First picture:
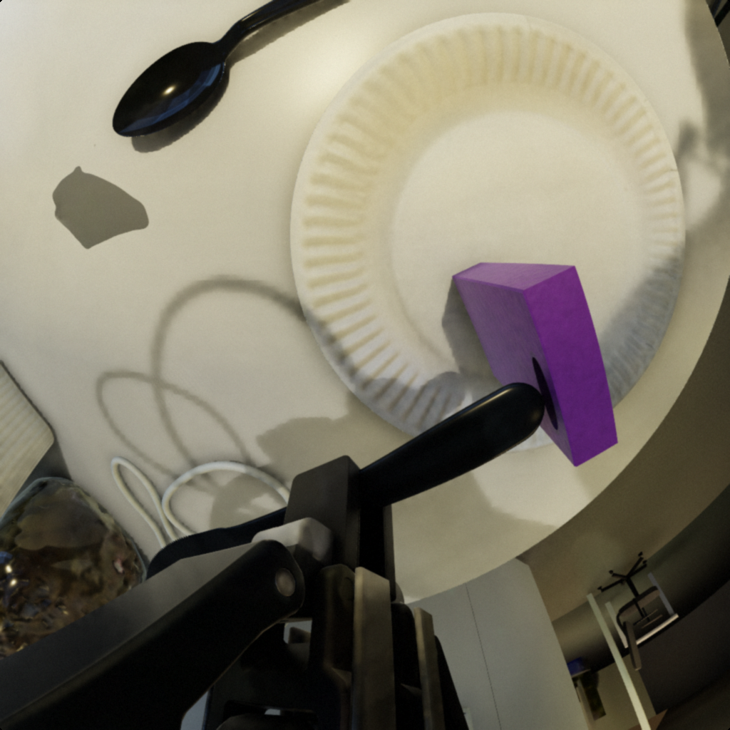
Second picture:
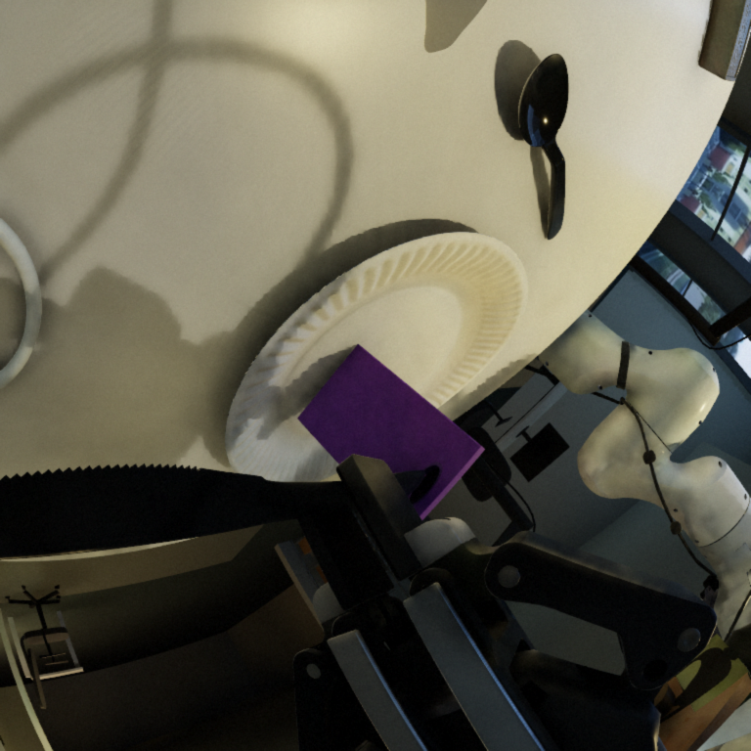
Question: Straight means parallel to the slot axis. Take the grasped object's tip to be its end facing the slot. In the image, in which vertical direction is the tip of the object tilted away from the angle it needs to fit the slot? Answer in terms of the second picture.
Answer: Up
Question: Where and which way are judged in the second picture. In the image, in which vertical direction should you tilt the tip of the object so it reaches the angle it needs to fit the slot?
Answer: Down
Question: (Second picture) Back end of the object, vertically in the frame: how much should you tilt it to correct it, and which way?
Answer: 4°, up
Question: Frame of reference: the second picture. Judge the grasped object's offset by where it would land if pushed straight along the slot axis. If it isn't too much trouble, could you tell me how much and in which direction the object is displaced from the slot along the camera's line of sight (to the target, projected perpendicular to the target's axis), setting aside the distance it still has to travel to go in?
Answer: 1.9 mm away from the camera
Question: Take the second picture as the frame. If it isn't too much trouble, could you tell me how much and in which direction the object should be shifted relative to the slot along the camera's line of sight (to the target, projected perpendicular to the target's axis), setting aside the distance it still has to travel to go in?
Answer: 1.9 mm toward the camera
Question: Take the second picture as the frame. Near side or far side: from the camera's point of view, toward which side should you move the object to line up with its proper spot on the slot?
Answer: Near side
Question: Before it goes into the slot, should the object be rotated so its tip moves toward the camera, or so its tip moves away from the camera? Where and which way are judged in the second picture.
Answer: It should be rotated so its tip moves away from the camera.
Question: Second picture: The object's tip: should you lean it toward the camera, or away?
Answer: away
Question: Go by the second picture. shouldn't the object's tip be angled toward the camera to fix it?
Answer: no
